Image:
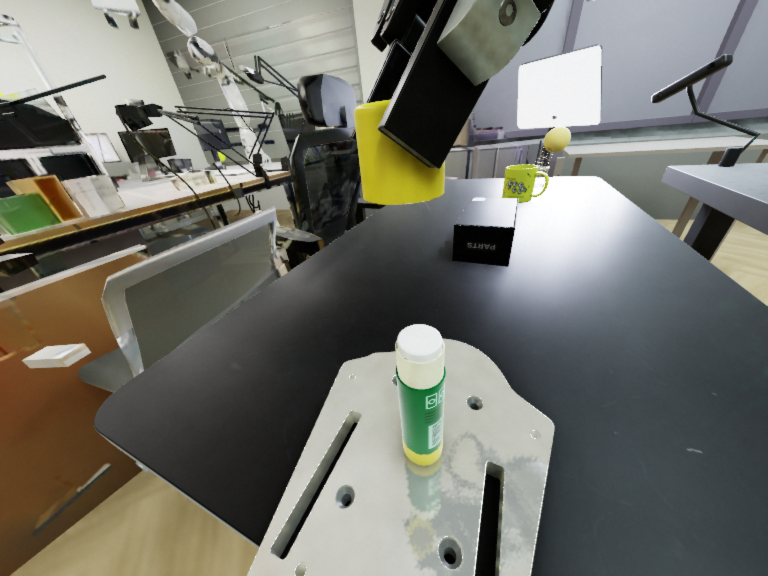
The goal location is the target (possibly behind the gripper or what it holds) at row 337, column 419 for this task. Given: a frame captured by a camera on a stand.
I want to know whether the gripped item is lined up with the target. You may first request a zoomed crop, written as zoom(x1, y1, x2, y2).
zoom(280, 170, 570, 460)
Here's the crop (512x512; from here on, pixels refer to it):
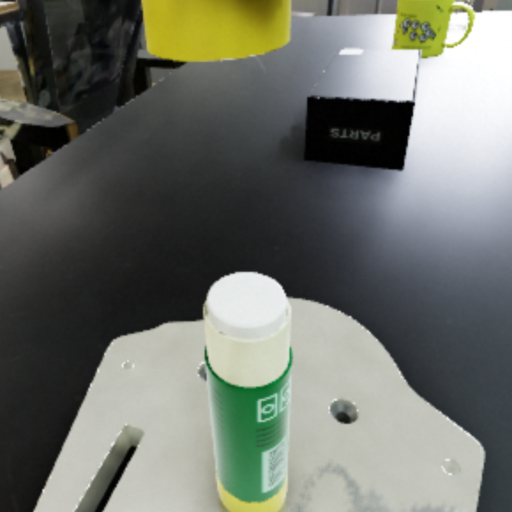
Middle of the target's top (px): (246, 296)
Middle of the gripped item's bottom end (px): (217, 43)
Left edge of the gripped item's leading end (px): (148, 48)
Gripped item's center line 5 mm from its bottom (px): (216, 19)
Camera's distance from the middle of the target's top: 14.5 cm
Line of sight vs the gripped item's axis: 78 degrees
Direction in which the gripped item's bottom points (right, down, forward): [0.08, 0.85, 0.52]
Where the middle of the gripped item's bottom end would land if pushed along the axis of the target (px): (230, 299)

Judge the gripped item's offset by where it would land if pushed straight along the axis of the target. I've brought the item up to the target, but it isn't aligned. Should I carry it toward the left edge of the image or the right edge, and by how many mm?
The right edge, 4.8 mm

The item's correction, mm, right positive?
4.8 mm

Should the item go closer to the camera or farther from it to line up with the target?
Farther

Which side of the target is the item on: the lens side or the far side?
the lens side
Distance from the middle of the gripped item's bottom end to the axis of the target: 5.0 mm
